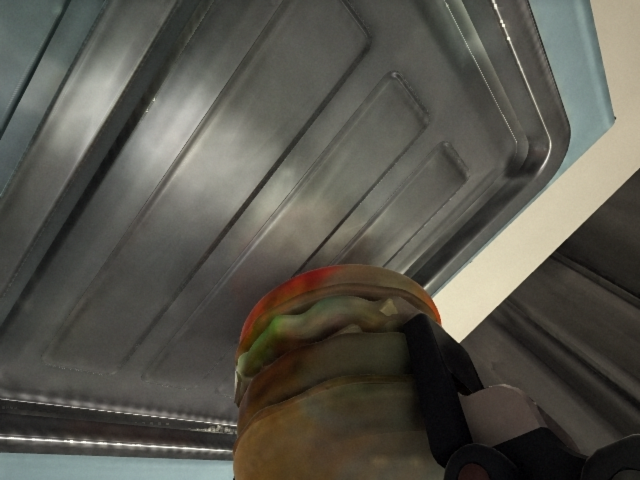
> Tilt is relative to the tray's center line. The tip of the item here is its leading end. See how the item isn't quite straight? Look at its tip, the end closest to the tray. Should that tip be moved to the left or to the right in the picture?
Left

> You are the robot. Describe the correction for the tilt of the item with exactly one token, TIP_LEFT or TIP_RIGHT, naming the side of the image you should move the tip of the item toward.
TIP_LEFT

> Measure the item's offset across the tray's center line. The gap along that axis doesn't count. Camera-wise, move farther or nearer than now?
Nearer

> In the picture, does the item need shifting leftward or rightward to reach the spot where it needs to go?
It needs shifting leftward.
